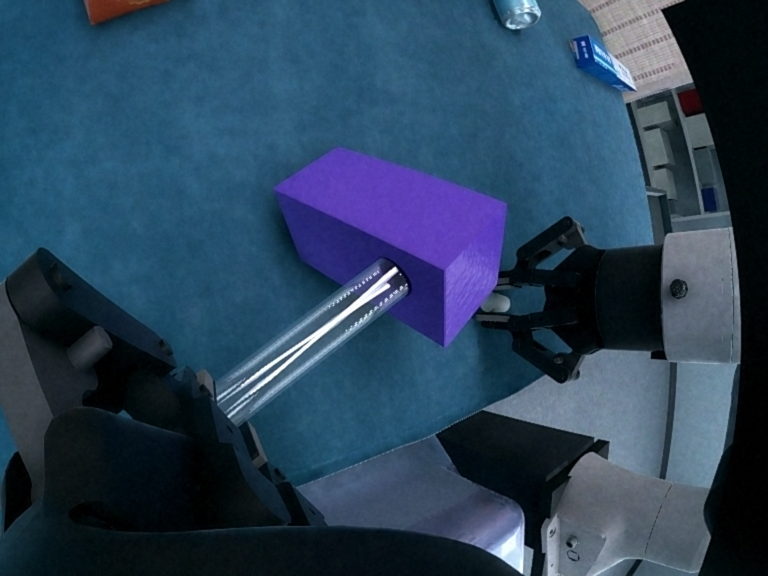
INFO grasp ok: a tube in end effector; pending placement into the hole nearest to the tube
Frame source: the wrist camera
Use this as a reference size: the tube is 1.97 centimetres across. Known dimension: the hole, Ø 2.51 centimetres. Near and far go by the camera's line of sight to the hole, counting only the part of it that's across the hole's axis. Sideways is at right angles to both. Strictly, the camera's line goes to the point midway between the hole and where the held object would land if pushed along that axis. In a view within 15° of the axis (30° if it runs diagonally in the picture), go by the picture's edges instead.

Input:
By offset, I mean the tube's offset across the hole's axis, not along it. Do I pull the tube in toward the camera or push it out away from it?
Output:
Push it out away from the camera, 14.4 mm.

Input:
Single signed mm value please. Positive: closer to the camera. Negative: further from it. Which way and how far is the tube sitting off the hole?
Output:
14.4

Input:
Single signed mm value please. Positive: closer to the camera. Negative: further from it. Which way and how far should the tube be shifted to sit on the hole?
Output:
-14.4

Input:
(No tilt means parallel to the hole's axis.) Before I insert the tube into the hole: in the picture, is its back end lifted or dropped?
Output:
Lifted

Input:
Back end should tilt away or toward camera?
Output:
toward
